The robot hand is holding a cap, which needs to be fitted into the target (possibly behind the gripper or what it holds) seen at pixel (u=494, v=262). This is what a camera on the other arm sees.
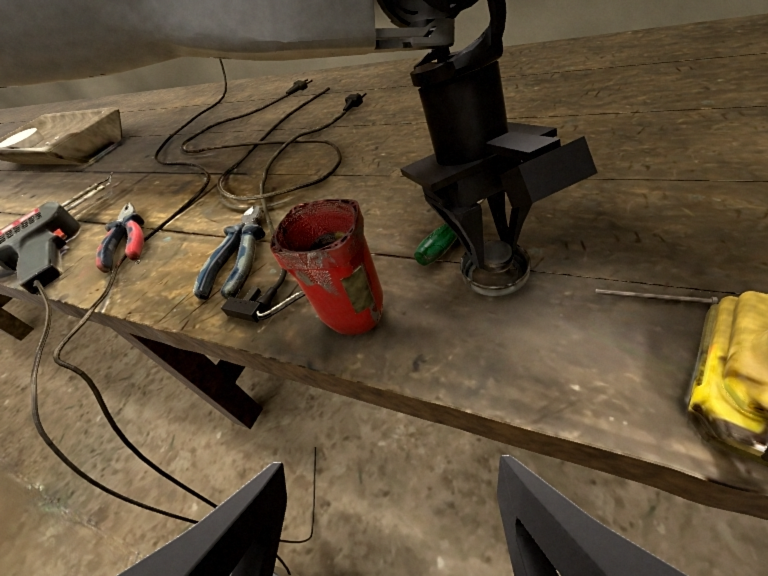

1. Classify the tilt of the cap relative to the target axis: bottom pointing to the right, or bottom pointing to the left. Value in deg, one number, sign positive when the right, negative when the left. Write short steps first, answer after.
Bottom at (495, 259)
10 mm back along its center line: (495, 252)
If it were straight, that would be at (494, 251)
The difference has a component of 0.6 px to the right
At about 1.16 px/mm, that's 0.6 / 1.16 = 0.5 mm
Its rear end leans asin(0.5 / 10) = 3° that way, so its bottom points to the left
Answer: -3
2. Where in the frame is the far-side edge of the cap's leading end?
(494, 246)
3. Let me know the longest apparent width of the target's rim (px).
67 px
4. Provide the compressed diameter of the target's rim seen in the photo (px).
45 px
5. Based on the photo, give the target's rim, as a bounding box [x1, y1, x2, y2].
[462, 240, 528, 286]
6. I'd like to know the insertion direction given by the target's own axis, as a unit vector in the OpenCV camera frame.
[0.23, 0.66, 0.72]
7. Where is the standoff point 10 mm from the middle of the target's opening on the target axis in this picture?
(494, 254)
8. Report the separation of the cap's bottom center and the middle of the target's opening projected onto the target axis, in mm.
2.6 mm
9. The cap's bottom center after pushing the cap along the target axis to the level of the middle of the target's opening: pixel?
(495, 261)
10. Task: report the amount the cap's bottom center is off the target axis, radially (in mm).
1.2 mm
